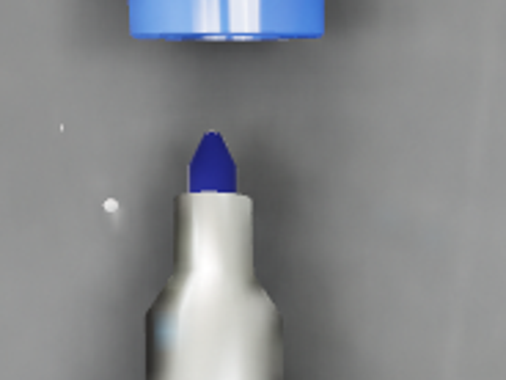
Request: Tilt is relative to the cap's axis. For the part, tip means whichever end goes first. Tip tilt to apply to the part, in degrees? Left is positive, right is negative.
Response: +2°
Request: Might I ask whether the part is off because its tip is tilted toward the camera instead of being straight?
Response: No
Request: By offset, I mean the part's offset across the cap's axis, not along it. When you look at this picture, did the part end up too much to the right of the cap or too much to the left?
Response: left
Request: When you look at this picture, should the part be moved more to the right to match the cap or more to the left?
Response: right
